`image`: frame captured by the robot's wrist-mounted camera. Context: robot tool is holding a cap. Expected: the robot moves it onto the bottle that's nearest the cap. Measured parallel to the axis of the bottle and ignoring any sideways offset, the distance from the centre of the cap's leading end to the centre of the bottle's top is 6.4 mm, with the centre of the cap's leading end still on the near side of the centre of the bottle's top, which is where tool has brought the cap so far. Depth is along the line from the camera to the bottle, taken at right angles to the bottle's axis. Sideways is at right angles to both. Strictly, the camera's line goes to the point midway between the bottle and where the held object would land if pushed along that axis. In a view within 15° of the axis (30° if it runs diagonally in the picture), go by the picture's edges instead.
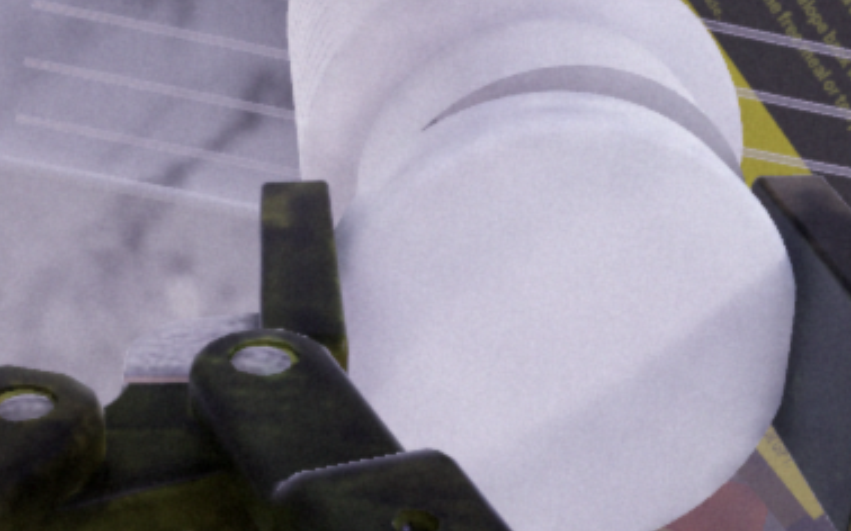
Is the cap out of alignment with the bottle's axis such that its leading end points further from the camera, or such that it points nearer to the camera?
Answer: further

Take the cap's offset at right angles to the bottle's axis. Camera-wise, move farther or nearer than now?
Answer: Nearer

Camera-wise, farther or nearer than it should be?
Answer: Farther
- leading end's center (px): (540, 309)
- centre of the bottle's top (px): (558, 249)
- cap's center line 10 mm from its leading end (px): (558, 348)
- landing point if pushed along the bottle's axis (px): (529, 283)
